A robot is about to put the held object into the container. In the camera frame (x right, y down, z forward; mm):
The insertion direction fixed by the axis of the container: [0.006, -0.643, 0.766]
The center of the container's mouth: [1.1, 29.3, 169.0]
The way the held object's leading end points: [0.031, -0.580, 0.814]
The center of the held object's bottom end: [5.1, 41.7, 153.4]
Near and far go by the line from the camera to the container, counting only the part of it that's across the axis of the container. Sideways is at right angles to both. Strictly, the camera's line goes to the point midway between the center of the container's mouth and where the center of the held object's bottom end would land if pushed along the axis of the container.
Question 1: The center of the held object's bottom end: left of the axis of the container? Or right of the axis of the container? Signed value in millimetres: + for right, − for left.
+4

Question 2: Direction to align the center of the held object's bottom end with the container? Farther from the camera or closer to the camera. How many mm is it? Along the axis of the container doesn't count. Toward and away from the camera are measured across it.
0 mm

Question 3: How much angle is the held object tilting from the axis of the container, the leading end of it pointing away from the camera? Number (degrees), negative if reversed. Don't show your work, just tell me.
+5

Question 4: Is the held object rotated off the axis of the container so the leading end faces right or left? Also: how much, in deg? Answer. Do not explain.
Right, 1°
